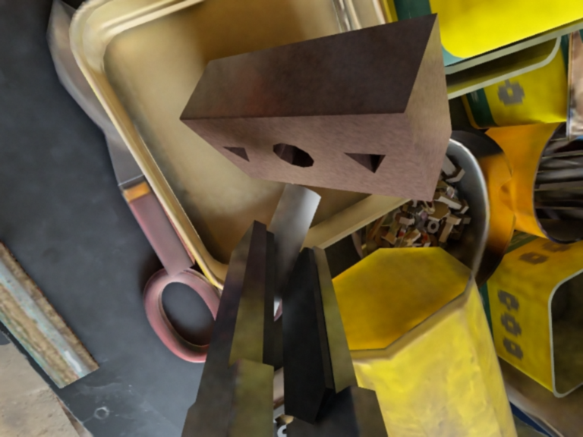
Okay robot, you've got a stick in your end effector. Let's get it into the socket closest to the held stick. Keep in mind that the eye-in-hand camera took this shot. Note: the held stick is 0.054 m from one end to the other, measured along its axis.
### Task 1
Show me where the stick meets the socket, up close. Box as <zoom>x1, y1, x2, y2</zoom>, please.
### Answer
<zoom>190, 140, 370, 320</zoom>
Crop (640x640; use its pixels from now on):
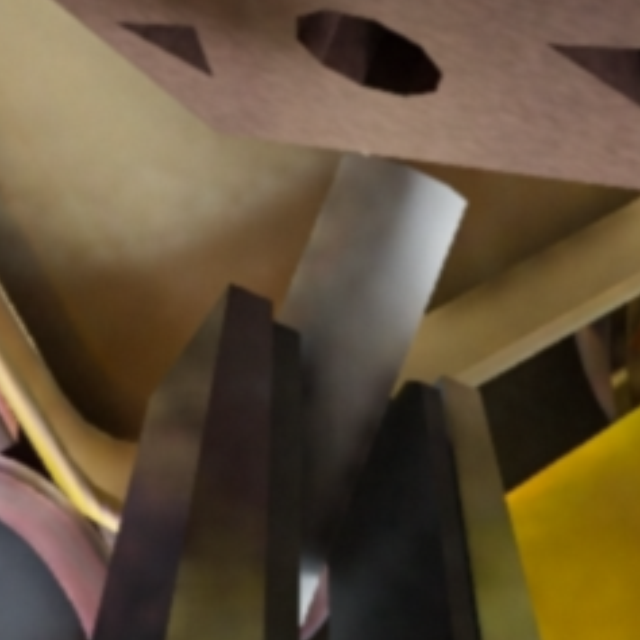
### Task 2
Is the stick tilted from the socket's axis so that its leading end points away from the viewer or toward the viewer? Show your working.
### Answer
Leading end at (403,182)
20 mm back along its center line: (322,387)
If it were straight, that would be at (323,386)
The difference has a component of 2.4 px away from the viewer
At about 1.34 px/mm, that's 2.4 / 1.34 = 1.8 mm
Its tail end leans asin(1.8 / 20) = 5° that way, so its leading end points toward the viewer
So: Toward
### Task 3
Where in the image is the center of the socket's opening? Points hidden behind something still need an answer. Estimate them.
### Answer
(367,55)
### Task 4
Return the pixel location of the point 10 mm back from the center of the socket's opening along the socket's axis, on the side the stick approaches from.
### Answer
(328,149)
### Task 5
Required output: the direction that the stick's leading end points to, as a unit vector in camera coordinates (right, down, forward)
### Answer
[0.37, -0.92, 0.13]
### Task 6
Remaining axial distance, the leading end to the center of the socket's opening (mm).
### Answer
10.6 mm
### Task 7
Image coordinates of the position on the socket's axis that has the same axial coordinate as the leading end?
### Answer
(326,155)
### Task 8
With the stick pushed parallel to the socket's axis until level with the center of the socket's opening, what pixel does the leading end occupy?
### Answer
(443,81)
